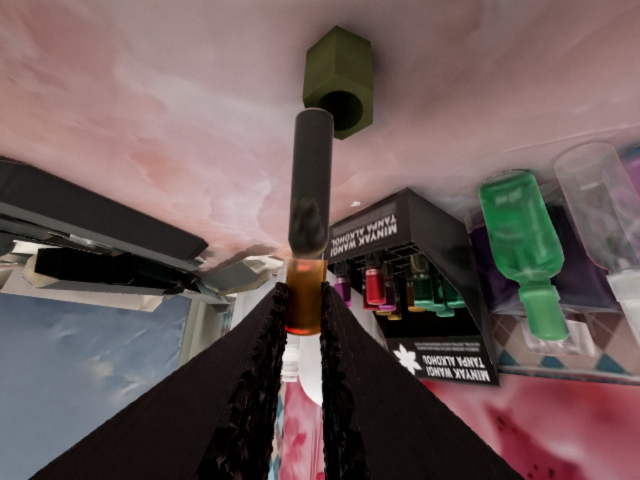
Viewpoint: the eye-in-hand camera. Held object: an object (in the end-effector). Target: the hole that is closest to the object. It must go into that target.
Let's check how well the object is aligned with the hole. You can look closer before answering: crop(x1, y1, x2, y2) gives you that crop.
crop(170, 10, 420, 260)
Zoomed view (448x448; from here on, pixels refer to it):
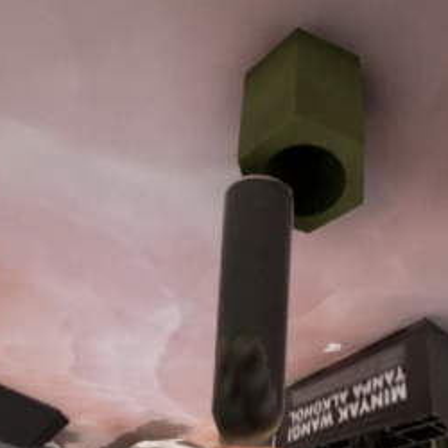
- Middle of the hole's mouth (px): (302, 183)
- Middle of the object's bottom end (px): (259, 194)
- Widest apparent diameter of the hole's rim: 86 px
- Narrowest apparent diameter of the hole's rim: 72 px
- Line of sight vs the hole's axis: 41°
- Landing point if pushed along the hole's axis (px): (260, 179)
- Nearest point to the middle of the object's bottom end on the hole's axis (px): (302, 198)
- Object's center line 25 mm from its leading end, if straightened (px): (253, 280)
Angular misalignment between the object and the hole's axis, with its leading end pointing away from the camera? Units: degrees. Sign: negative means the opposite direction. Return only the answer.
-19
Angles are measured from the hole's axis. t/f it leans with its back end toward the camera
false
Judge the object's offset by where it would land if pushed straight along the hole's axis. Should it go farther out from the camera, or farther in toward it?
Farther out from the camera, 0.8 mm.
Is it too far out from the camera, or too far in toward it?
Too far in toward the camera, 0.8 mm.
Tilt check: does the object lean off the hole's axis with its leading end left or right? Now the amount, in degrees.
1° right
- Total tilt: 19°
